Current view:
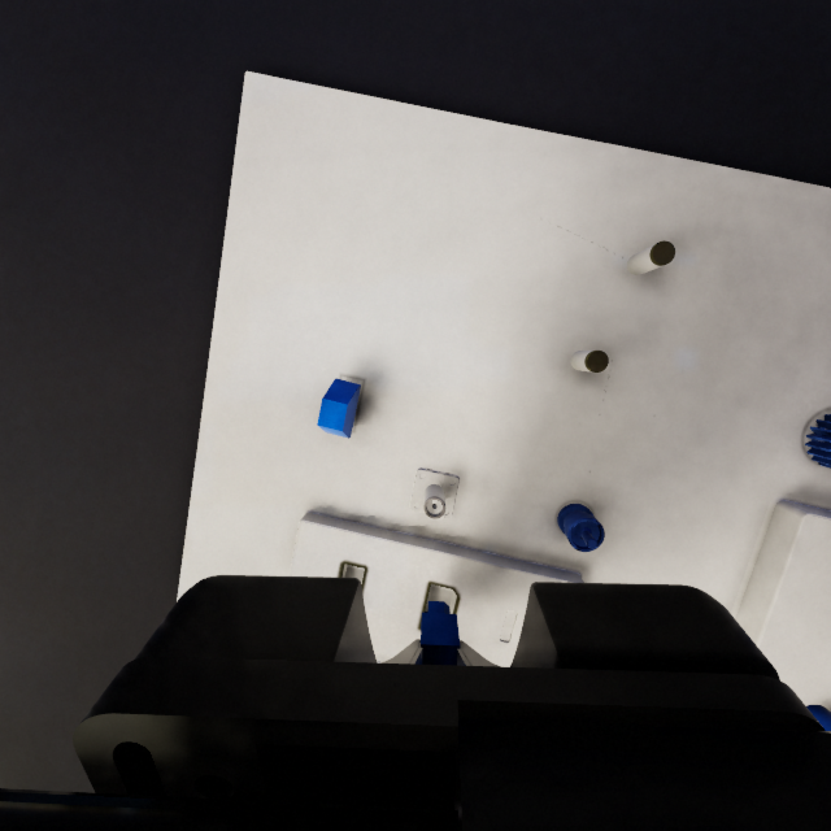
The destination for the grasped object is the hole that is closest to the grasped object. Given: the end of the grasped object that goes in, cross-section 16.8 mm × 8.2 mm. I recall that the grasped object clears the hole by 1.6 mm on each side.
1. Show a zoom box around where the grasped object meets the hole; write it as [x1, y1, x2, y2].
[360, 550, 520, 710]
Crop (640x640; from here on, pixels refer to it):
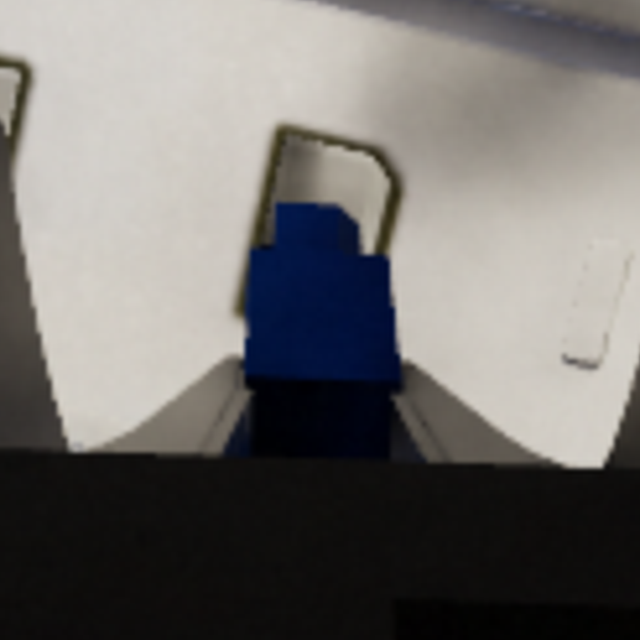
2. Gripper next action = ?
Roll the grasped object 11 deg clockwise, as seen from its back end. Shift the grasped object 4.7 mm away from the camera. Then guide it straight in.
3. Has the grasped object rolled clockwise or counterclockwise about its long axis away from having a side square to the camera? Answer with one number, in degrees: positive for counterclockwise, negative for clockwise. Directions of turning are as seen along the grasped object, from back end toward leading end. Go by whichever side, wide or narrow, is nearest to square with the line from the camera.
-1
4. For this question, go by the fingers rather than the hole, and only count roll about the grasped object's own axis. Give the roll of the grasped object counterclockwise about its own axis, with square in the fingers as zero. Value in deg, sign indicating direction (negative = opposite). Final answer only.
0
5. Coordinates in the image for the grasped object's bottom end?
(316, 285)
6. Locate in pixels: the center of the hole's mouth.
(320, 236)
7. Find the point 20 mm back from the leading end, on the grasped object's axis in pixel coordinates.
(319, 445)
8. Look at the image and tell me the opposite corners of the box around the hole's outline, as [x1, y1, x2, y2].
[250, 139, 389, 328]
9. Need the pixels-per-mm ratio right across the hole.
9.9
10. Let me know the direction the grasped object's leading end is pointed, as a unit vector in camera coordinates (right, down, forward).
[0.04, -0.16, 0.99]
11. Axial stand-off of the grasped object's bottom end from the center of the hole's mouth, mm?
14.6 mm
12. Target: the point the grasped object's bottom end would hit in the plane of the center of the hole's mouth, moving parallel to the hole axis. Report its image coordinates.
(317, 193)
